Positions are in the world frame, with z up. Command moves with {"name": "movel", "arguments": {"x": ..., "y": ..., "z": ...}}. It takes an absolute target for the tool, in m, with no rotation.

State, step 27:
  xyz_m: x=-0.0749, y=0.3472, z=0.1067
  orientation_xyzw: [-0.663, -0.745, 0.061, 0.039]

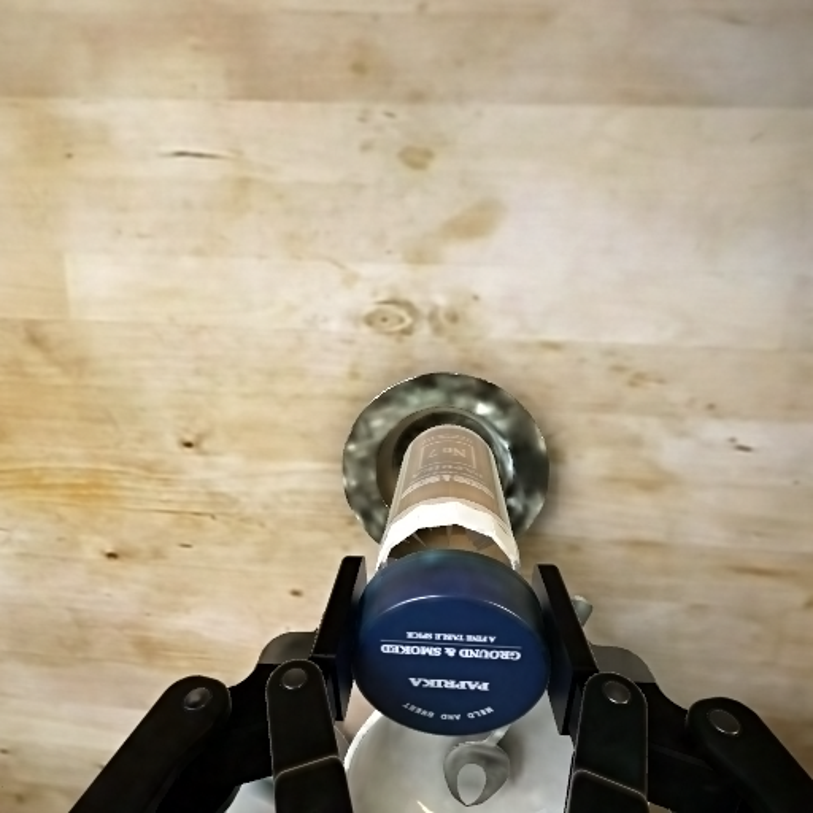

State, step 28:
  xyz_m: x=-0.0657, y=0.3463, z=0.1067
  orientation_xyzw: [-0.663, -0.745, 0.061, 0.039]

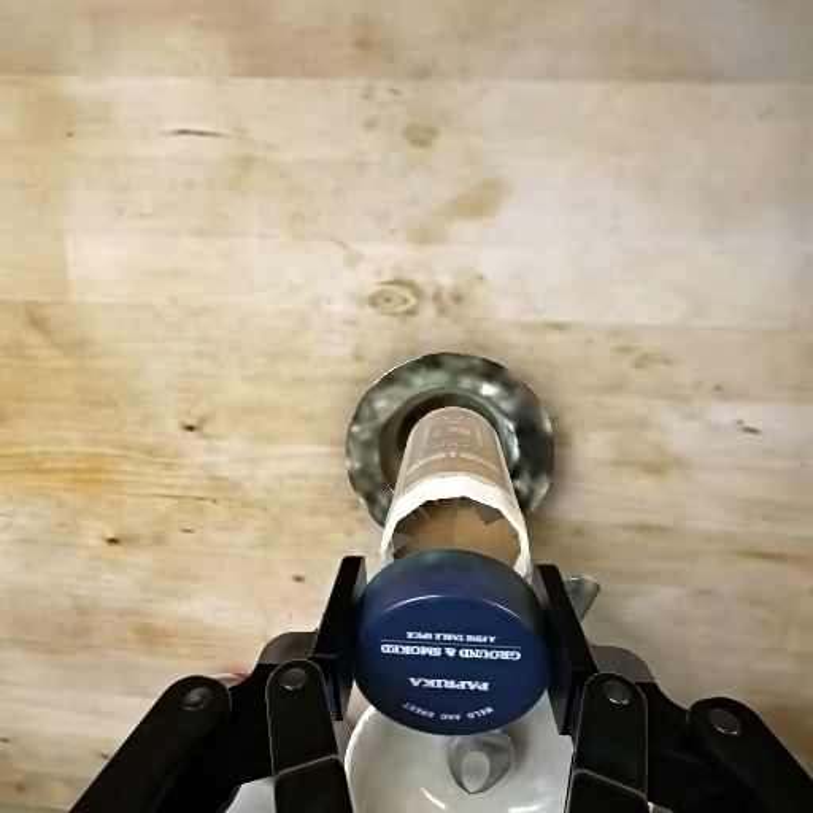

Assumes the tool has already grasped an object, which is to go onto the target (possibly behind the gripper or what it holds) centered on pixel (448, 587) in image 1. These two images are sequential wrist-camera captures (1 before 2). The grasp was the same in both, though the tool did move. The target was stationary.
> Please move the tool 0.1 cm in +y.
{"name": "movel", "arguments": {"x": -0.0657, "y": 0.3473, "z": 0.1067}}

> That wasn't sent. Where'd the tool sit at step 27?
x=-0.0749, y=0.3472, z=0.1067
